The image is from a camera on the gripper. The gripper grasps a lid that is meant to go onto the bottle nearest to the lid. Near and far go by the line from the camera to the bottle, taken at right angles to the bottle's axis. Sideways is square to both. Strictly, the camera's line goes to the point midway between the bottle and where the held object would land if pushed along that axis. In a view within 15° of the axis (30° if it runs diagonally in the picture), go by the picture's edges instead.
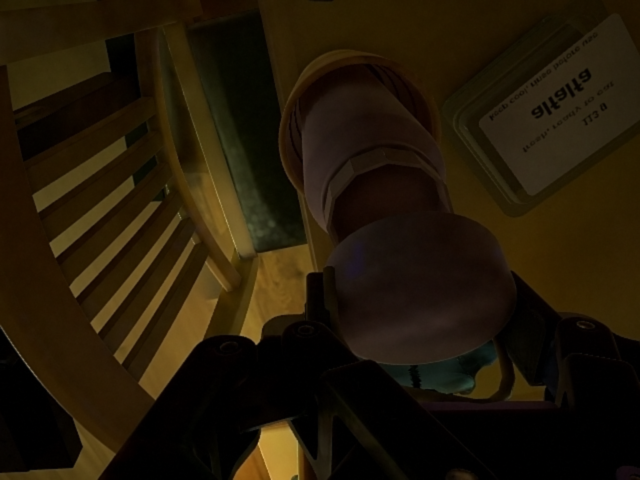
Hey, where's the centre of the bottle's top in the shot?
(390, 221)

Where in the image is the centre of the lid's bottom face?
(410, 273)

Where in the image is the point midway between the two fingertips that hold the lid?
(405, 290)

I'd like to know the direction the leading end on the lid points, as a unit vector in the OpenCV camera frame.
[-0.03, -0.73, 0.68]

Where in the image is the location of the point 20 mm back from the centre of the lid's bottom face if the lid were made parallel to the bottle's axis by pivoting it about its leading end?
(425, 309)

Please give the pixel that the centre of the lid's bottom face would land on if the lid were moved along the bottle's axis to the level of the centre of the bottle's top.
(389, 220)

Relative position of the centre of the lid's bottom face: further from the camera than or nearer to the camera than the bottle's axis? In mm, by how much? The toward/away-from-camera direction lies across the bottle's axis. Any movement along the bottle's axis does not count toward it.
0.6 mm nearer

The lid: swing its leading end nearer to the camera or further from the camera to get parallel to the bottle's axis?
further

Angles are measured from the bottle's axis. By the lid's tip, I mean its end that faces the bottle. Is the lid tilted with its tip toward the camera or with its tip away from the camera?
It's tilted 17° with its tip toward the camera.
